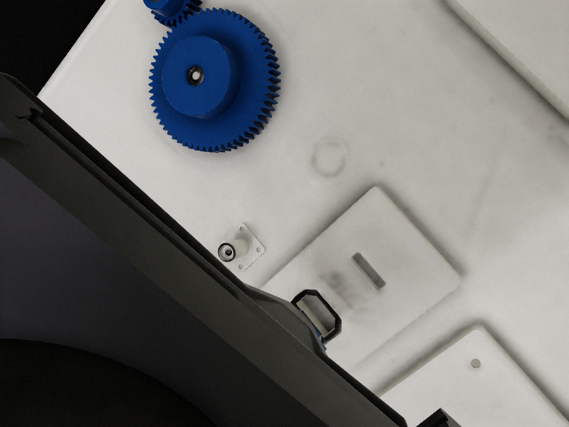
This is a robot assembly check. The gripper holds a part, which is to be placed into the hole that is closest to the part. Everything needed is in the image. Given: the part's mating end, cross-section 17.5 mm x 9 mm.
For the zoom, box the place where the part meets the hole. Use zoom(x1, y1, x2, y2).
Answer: zoom(280, 280, 390, 390)
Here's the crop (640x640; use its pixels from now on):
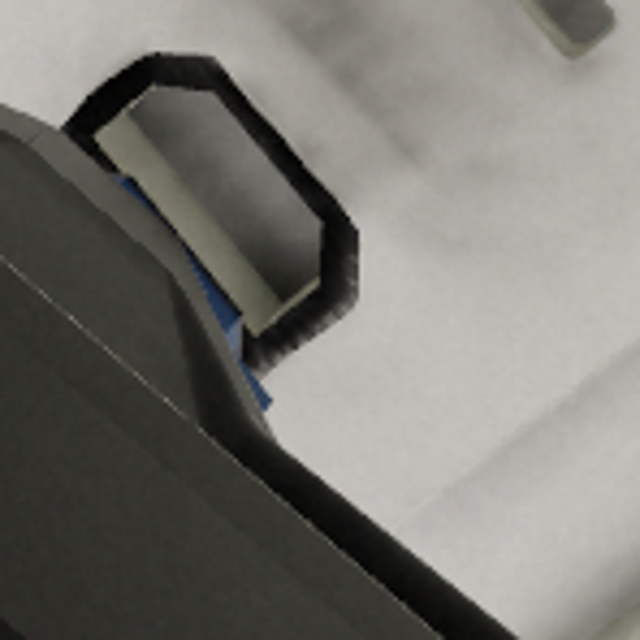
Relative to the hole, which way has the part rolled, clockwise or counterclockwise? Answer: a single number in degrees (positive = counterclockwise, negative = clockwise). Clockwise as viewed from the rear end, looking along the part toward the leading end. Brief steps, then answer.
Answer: Across its leading end, its midline runs from [51, 179] to [223, 394]
Matched to the hole, that would run from [51, 179] to [223, 395]
So it's rolled about 0°
Answer: 0
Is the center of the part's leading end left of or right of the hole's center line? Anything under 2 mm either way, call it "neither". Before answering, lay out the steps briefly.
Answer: Leading end at [136, 286], hole at [218, 198]
Gap along the axis ≈ 20.7 mm
Pushed straight in, it lands at [226, 200]
Its miss has a component of 7.6 px right
Scale that way ≈ 13.39 px/mm
Offset = 7.6 / 13.39 = 0.6 mm
Answer: neither
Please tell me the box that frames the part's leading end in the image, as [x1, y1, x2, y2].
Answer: [3, 167, 242, 427]
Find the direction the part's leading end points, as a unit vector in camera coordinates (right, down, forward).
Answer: [0.29, 0.02, 0.96]
